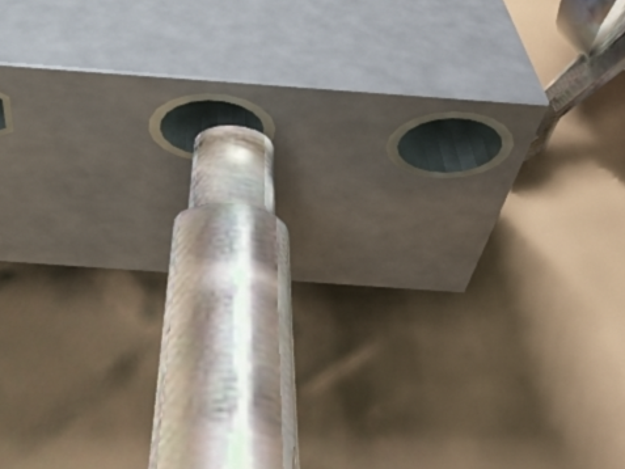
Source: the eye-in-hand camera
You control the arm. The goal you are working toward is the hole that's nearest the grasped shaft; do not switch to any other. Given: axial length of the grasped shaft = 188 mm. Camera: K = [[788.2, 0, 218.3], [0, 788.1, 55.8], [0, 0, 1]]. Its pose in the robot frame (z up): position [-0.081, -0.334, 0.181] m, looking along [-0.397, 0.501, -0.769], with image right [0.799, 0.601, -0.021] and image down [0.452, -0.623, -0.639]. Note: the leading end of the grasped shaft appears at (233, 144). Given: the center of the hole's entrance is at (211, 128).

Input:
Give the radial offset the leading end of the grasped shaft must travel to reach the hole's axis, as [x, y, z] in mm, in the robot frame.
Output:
[-2.8, -2.5, -2.1]

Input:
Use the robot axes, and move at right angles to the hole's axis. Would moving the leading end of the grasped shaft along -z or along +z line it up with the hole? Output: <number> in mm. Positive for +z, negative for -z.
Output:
-2

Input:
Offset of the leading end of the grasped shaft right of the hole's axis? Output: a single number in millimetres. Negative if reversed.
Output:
4

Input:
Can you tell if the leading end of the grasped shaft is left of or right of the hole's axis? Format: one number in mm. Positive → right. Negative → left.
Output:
4

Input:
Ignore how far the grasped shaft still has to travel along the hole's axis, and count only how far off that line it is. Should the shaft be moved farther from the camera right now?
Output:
Yes

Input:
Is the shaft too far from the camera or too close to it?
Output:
Too close to the camera, by 2 mm.

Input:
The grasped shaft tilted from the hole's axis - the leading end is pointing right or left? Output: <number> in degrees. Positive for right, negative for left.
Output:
1

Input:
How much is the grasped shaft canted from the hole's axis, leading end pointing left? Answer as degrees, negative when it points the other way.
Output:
-1

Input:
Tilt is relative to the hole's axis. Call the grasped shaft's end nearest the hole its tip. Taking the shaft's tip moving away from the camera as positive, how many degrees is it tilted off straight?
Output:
-2°

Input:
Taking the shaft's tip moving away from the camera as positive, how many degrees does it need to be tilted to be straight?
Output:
2°

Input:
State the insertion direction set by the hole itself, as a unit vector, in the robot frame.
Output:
[-0.57, 0.80, -0.20]

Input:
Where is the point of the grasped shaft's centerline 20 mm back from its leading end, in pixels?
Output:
(230, 251)

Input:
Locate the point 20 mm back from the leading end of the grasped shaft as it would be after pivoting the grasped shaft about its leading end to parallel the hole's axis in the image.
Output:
(231, 248)

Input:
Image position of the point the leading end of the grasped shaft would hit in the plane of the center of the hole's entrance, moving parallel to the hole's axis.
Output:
(234, 119)

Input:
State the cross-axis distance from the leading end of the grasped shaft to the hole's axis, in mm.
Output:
4
